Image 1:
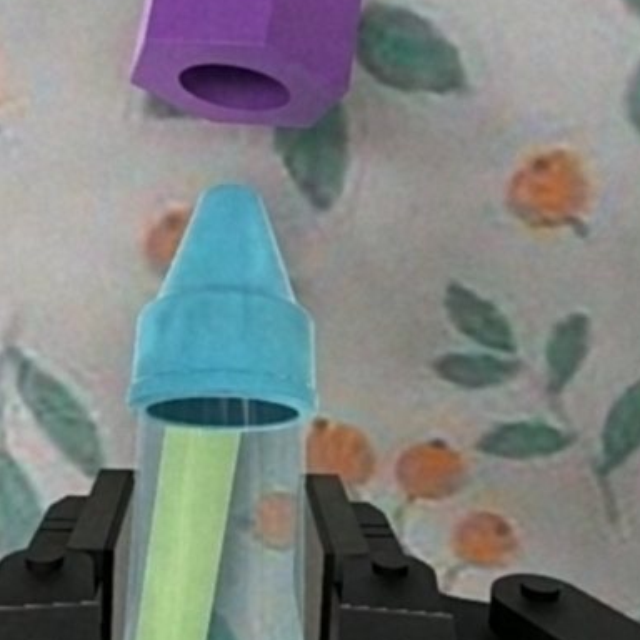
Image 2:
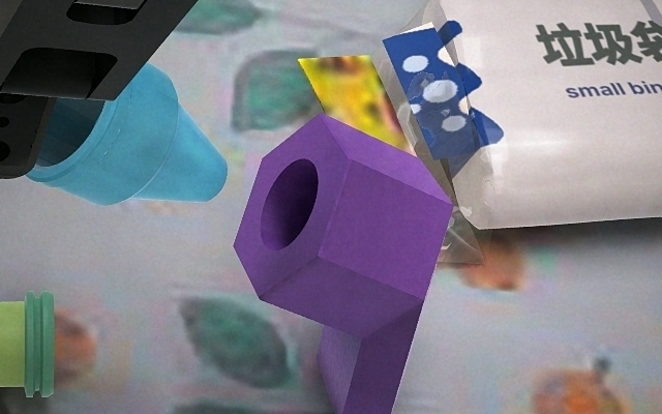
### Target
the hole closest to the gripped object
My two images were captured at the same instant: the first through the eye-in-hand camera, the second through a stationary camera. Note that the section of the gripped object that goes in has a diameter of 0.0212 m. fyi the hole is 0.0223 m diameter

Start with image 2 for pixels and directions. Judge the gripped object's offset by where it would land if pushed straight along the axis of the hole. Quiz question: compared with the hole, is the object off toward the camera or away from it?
Toward it
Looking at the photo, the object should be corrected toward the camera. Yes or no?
No
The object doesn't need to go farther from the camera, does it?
Yes, it does.
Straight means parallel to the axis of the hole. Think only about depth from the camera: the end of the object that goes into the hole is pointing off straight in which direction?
Away from the camera
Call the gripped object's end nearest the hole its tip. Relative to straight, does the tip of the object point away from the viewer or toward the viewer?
away
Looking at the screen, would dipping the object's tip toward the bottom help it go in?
No
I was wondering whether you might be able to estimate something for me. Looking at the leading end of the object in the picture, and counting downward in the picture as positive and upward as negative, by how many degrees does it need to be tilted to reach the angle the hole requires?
-3°
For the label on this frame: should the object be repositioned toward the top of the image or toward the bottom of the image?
Top
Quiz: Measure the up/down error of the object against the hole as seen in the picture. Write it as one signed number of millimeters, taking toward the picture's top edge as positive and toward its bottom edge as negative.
-1.6 mm
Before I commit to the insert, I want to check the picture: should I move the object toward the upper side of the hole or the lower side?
Move it toward the upper side in the picture.
